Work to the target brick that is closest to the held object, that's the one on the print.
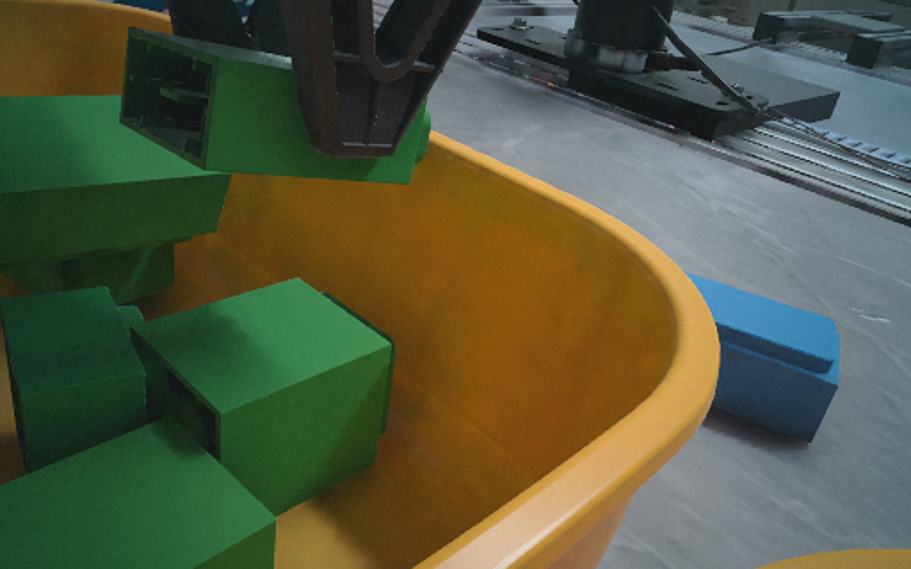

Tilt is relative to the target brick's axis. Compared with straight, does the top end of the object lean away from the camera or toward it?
away

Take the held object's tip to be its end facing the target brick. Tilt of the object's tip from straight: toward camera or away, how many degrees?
Toward, 11°

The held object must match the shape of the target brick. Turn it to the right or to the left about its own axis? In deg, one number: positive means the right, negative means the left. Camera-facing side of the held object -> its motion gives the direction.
+5

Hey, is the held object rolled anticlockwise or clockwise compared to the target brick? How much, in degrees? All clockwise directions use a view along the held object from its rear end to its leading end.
clockwise, 5°

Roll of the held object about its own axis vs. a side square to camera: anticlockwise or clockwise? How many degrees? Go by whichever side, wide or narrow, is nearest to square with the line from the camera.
anticlockwise, 31°

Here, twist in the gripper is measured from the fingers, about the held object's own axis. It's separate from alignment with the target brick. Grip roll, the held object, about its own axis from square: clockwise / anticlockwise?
clockwise

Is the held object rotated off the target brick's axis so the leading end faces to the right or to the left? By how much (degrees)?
left, 6°

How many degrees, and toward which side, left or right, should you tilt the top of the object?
6 degrees, left
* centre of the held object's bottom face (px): (267, 155)
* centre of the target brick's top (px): (264, 334)
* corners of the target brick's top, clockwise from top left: (127, 325), (297, 276), (393, 343), (219, 414)
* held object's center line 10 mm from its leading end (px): (276, 96)
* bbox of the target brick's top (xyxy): [127, 276, 393, 414]
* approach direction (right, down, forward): [-0.15, 0.87, 0.47]
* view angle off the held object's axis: 81°
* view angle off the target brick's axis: 57°
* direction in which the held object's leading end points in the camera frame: [-0.22, 0.94, 0.28]
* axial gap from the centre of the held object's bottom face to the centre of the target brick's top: 3.7 cm
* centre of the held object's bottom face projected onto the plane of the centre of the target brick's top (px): (261, 335)
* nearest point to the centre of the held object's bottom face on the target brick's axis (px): (271, 155)
